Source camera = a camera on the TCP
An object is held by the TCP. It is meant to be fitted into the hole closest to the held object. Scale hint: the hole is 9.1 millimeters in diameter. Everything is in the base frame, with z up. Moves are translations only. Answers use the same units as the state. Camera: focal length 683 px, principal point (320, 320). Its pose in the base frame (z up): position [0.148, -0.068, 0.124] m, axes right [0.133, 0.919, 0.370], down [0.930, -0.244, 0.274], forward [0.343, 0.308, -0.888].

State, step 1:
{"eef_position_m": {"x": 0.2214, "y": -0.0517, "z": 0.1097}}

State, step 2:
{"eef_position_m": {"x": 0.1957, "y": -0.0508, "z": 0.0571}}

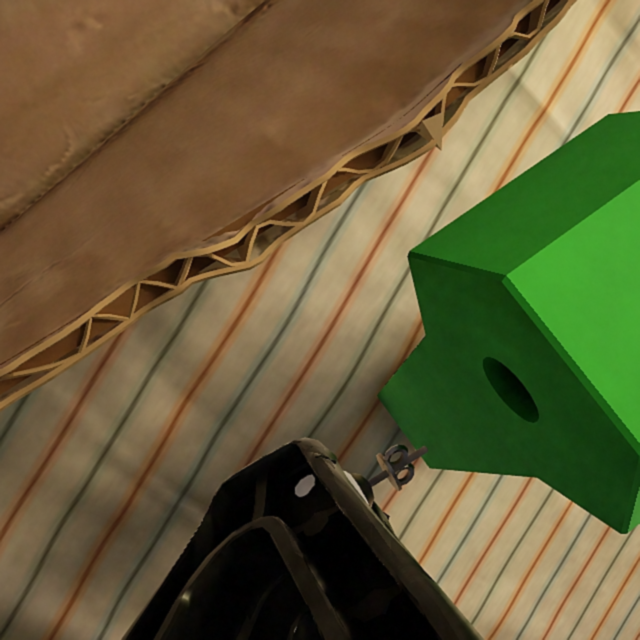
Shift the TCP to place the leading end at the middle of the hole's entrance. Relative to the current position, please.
{"x": -0.0059, "y": 0.0093, "z": 0.0032}
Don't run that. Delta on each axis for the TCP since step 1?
{"x": -0.0257, "y": 0.0009, "z": -0.0526}
